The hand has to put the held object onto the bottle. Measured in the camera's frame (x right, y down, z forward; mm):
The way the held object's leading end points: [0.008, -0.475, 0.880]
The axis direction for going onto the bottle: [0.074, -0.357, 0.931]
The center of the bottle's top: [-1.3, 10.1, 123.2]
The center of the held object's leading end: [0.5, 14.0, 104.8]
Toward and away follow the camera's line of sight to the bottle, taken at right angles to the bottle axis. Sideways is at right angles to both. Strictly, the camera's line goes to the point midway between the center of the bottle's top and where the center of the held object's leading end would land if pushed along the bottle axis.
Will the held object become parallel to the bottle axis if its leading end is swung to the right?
Yes

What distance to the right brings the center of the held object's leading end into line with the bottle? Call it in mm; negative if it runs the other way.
-2.6

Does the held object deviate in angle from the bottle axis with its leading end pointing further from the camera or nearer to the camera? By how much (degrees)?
7° nearer

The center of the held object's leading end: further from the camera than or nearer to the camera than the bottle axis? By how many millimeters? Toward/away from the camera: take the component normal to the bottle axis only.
3.4 mm nearer
